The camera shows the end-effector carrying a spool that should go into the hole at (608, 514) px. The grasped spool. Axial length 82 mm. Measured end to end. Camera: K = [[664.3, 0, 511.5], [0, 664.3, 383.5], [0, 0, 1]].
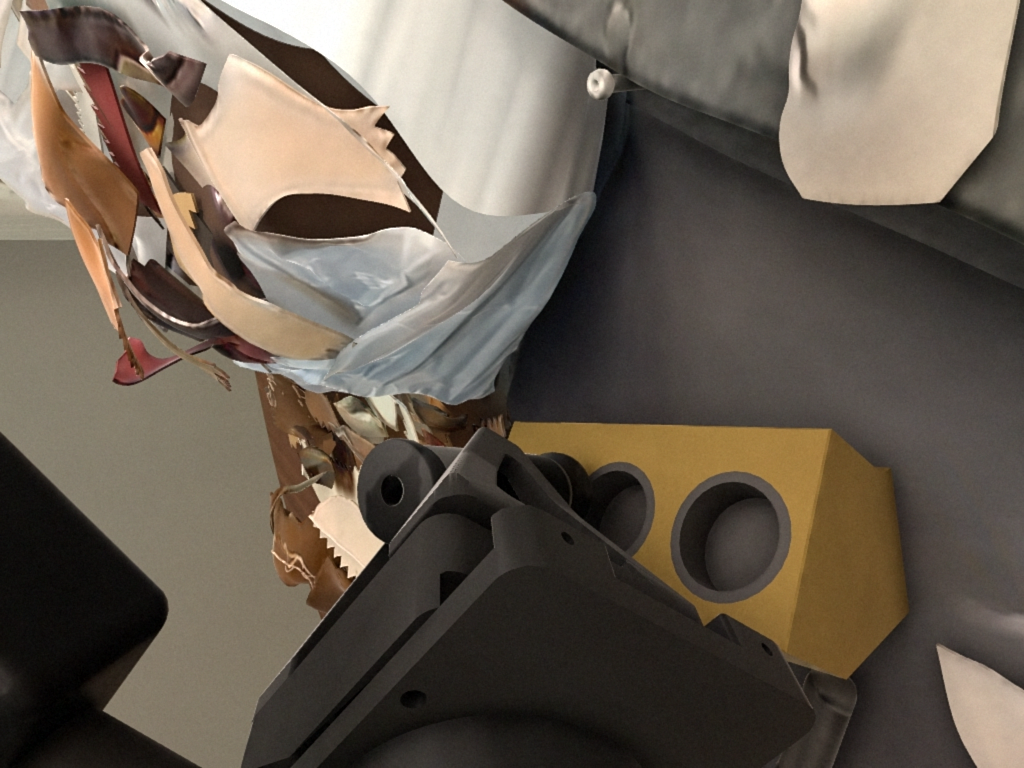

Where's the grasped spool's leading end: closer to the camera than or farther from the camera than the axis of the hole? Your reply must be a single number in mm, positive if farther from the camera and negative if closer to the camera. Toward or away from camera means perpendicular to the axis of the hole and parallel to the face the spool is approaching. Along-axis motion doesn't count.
+19.5
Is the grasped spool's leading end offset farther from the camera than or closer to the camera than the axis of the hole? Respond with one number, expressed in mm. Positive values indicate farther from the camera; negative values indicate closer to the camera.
+19.5
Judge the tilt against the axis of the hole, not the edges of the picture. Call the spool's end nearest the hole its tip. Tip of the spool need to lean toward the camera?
Yes
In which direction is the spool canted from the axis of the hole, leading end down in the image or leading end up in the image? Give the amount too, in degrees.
13° up
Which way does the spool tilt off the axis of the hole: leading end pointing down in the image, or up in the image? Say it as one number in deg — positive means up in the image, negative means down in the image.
+13
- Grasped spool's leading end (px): (559, 494)
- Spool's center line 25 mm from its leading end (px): (518, 493)
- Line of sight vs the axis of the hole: 44°
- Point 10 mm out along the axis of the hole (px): (588, 504)
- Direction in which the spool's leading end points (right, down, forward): [0.58, 0.14, 0.80]
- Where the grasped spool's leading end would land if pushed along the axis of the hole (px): (571, 500)
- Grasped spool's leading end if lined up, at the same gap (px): (595, 508)
